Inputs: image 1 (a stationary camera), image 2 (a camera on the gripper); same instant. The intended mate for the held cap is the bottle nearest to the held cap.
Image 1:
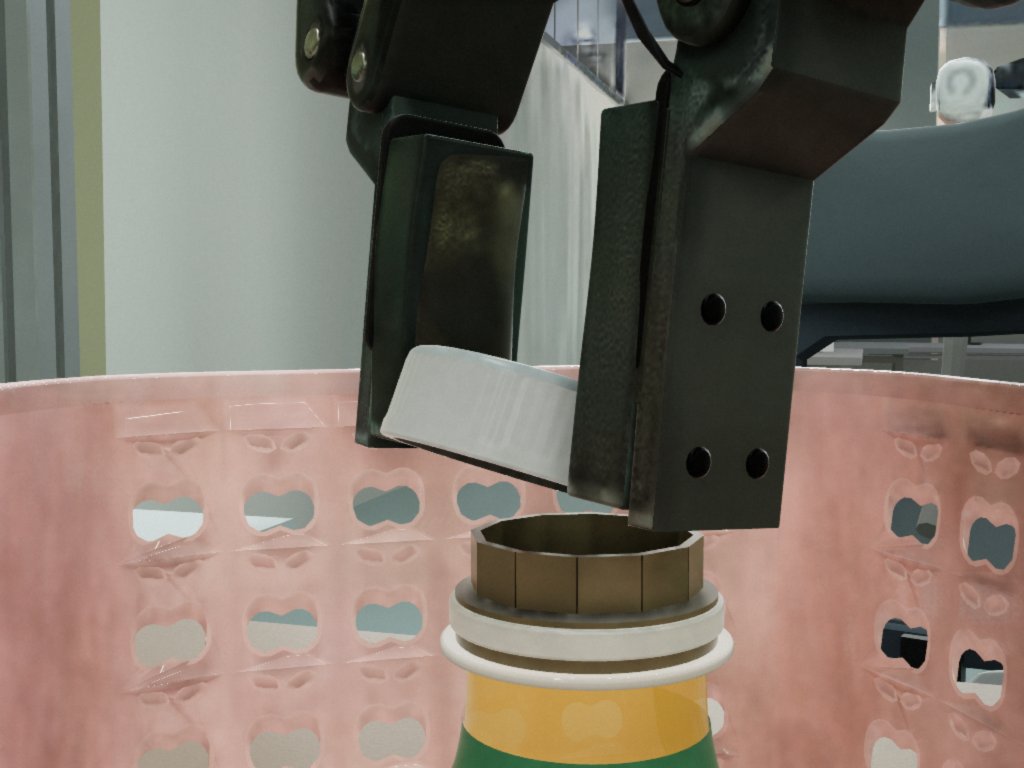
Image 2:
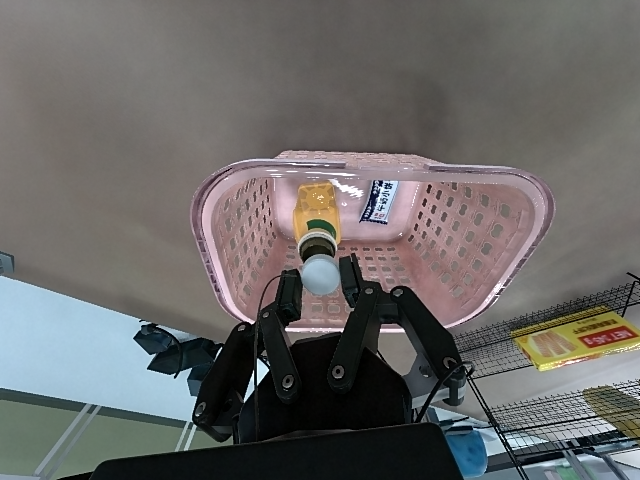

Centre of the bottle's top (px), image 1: [585, 532]
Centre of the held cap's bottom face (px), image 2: [321, 272]
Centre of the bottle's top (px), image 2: [317, 257]
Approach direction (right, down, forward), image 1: [0.00, 1.00, 0.08]
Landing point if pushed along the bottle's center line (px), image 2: [321, 266]
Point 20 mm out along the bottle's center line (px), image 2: [317, 270]
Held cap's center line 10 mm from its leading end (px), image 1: [536, 404]
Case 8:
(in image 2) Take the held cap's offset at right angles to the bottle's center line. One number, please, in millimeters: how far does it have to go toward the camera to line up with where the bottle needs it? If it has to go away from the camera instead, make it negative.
+11.8 mm
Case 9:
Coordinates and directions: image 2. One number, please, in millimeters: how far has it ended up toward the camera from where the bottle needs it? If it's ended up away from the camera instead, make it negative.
-11.8 mm
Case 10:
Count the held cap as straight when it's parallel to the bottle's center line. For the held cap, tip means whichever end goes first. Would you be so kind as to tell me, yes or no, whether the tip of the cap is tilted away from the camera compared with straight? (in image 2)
Yes
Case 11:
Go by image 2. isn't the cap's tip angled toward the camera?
no
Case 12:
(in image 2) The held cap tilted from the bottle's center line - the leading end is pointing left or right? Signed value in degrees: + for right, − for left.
4.5
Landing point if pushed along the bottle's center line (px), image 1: [515, 542]
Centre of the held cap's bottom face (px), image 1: [515, 474]
